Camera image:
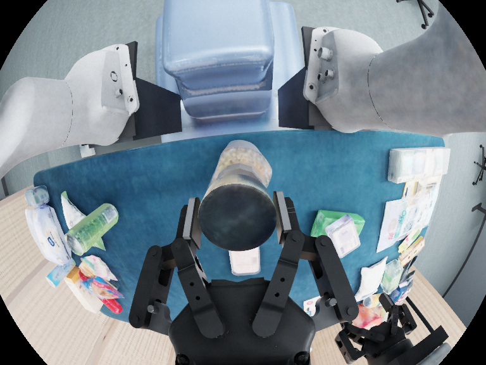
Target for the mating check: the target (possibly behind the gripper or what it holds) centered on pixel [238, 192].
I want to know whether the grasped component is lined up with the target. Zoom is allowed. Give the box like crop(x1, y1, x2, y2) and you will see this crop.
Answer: crop(160, 140, 280, 260)
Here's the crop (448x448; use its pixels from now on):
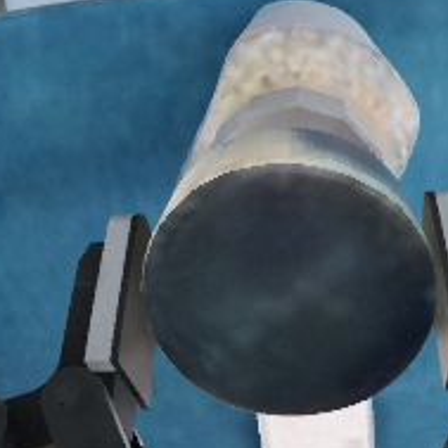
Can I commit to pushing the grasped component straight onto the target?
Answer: Yes. It's lined up and straight, so guide it straight on.
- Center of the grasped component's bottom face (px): (290, 252)
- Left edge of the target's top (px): (198, 192)
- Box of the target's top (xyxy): [199, 103, 387, 278]
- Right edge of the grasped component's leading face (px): (419, 254)
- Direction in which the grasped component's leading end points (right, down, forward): [-0.01, -0.31, 0.95]
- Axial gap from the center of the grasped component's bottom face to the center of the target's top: 3.84 cm
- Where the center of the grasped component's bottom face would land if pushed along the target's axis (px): (292, 193)
